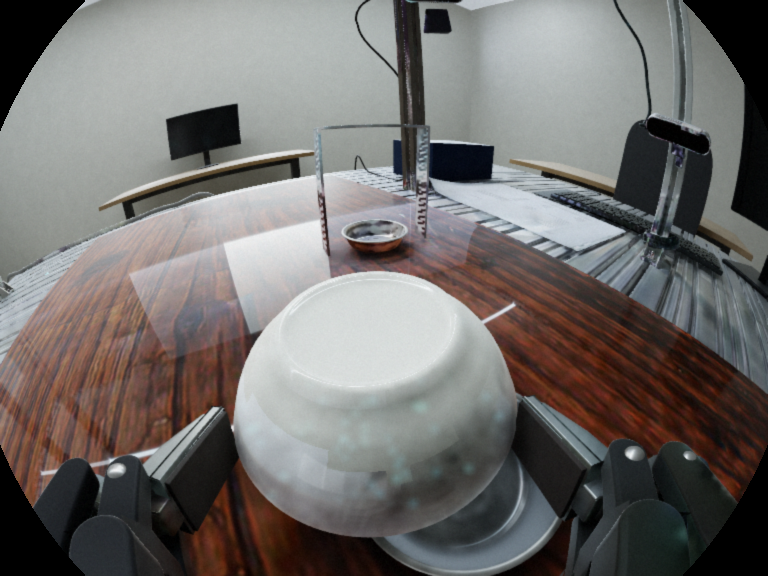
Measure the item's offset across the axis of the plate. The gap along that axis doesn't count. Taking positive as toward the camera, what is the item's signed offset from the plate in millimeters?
-18.6 mm

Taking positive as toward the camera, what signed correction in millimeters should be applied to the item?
+18.6 mm

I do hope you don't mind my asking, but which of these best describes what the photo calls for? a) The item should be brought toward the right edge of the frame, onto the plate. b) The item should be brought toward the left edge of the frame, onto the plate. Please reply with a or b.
a

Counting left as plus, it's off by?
35.6 mm

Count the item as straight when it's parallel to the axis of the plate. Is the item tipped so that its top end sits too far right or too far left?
left

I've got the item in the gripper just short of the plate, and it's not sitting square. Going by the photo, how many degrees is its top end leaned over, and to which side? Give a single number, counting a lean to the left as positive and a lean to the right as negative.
2°

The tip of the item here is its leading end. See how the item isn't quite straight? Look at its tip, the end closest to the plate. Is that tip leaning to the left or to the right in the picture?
Right
